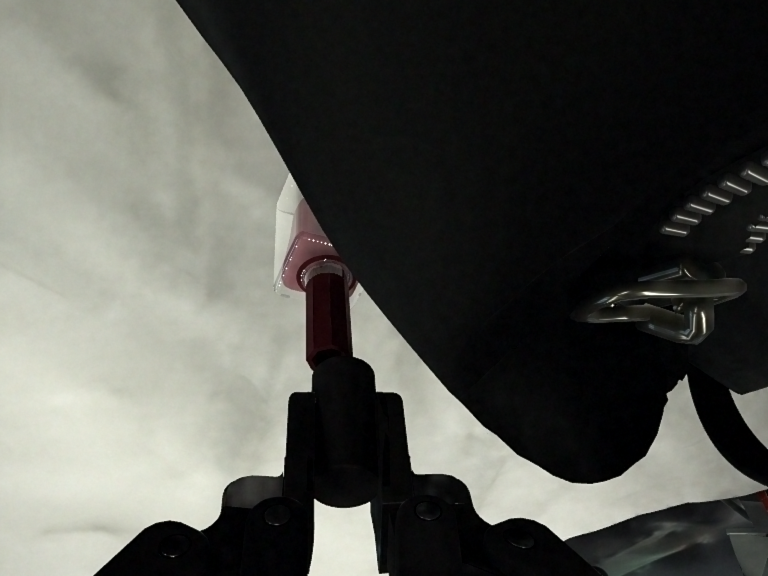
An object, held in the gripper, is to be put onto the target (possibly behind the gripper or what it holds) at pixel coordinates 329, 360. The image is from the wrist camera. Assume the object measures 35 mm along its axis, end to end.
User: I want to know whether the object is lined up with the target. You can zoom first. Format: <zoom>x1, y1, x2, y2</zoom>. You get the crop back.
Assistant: <zoom>220, 280, 490, 550</zoom>
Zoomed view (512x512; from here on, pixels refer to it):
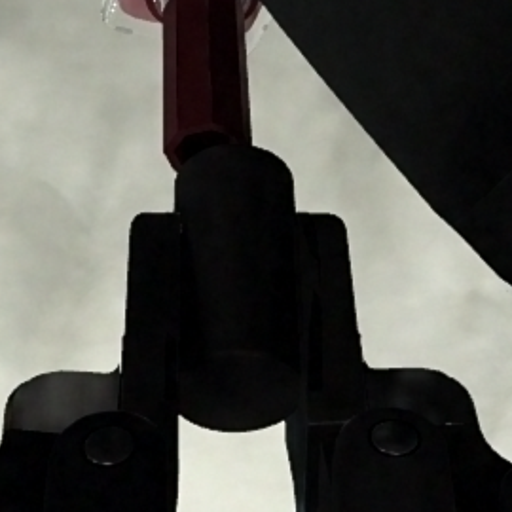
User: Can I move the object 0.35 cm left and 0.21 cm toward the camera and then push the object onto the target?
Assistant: No. Tilt the object's rear end 5.7 deg away from the camera, pivoting on its leading end. Then make that move, and slide it straight on.
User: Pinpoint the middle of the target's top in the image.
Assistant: [208, 152]
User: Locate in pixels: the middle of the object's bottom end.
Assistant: [234, 184]
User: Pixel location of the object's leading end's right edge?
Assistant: [293, 182]
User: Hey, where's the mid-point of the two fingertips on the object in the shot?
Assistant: [232, 275]
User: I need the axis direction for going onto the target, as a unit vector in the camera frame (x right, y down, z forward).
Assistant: [-0.08, -0.71, 0.70]
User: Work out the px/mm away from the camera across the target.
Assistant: 4.4
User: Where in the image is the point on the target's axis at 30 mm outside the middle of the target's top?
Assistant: [214, 338]
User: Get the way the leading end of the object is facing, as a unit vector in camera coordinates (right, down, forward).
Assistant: [-0.06, -0.64, 0.77]
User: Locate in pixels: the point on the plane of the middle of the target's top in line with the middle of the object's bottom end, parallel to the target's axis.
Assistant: [232, 160]
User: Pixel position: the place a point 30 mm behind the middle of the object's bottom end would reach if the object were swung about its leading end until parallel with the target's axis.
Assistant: [244, 376]
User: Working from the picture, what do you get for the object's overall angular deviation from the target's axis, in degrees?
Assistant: 5.9 deg
